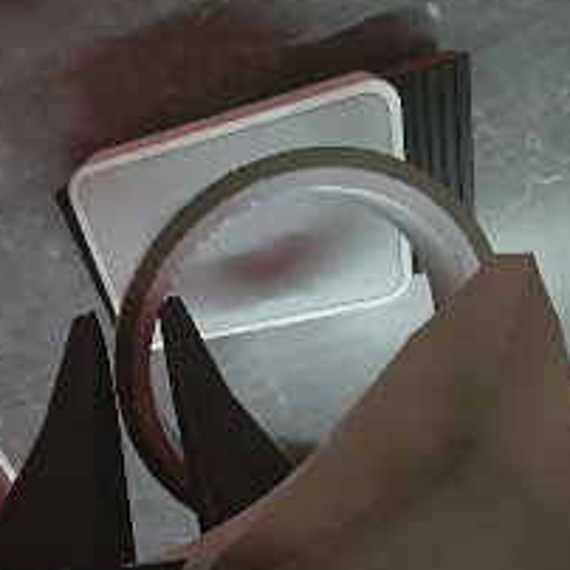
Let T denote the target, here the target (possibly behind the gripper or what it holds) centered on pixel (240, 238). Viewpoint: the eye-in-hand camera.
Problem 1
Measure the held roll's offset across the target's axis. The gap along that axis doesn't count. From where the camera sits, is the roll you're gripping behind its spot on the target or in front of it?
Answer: Behind

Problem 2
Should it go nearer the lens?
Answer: Yes

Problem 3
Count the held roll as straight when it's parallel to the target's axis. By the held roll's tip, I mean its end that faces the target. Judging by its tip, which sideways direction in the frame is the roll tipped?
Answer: Left

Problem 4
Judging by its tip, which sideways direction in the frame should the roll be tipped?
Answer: Right

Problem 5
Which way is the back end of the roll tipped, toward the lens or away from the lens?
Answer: Toward the lens

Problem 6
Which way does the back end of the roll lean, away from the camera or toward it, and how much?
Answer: Toward the camera, 16 degrees.

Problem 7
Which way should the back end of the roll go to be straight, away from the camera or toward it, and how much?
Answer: Away from the camera, 16 degrees.

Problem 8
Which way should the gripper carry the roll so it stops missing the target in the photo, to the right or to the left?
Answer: It should carry it to the left.

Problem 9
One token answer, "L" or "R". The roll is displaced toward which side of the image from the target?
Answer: R
